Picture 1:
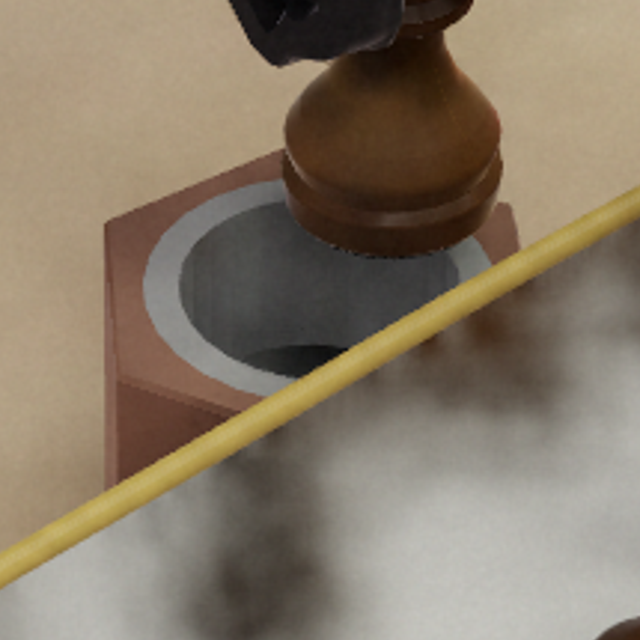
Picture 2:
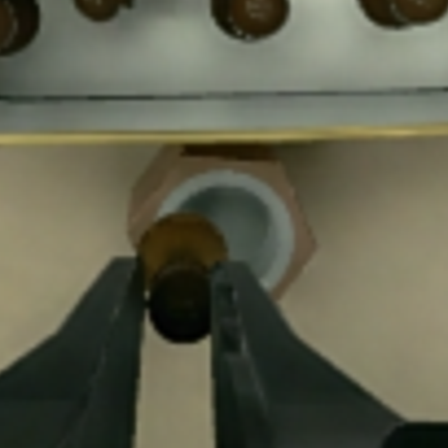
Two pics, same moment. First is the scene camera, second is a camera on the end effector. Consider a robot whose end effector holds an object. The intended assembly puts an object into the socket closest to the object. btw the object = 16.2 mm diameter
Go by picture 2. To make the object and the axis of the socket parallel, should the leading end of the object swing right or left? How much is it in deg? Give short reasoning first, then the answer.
Leading end at (182, 251)
20 mm back along its center line: (183, 296)
If it were straight, that would be at (185, 290)
The difference has a component of 2.0 px left
At about 6.36 px/mm, that's 2.0 / 6.36 = 0.3 mm
Its rear end leans asin(0.3 / 20) = 1° that way, so its leading end points right
Answer: Left, 1 deg

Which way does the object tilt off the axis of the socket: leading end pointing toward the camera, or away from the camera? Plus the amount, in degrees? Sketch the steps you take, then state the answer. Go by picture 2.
Leading end at (182, 251)
20 mm back along its center line: (183, 296)
If it were straight, that would be at (185, 290)
The difference has a component of 6.4 px away from the camera
At about 6.11 px/mm, that's 6.4 / 6.11 = 1.0 mm
Its rear end leans asin(1.0 / 20) = 3° that way, so its leading end points toward the camera
Answer: Toward, 3 deg
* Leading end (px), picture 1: (390, 201)
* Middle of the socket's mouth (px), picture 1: (320, 286)
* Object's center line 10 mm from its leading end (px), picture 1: (392, 88)
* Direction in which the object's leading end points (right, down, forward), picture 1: [0.04, 0.77, 0.64]
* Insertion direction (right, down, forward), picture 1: [0.02, 0.74, 0.68]
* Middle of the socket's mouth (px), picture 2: (222, 240)
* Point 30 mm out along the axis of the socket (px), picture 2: (235, 298)
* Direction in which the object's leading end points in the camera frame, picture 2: [-0.04, -0.14, 0.99]
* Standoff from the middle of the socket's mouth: 3.8 mm
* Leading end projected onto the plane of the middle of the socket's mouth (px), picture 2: (182, 244)
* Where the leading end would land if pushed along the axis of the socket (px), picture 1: (388, 241)
